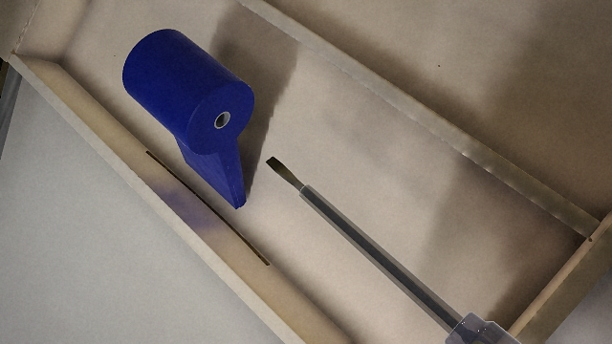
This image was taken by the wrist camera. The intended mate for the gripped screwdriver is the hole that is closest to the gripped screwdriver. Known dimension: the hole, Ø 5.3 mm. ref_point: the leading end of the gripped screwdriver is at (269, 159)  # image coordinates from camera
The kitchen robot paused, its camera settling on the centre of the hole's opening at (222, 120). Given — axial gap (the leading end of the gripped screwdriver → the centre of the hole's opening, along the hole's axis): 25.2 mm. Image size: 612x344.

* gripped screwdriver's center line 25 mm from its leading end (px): (331, 214)
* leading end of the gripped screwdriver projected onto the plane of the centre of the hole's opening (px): (212, 111)
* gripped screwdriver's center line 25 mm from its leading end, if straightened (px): (333, 213)

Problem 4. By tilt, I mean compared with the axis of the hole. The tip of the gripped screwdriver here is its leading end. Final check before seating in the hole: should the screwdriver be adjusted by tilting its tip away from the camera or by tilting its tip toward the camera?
It should be adjusted by tilting its tip 2° toward the camera.

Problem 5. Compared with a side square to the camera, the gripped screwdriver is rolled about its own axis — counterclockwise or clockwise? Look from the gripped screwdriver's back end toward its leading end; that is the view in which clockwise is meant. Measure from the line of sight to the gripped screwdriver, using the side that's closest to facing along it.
clockwise

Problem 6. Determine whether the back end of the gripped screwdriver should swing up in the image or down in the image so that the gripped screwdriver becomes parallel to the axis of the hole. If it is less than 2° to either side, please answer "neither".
neither

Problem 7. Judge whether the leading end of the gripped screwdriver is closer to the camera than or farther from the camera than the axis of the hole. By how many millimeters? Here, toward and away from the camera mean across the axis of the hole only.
7.0 mm closer

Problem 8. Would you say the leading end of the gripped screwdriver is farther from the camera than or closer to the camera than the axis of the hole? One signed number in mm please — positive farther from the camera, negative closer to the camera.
-7.0
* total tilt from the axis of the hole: 2°
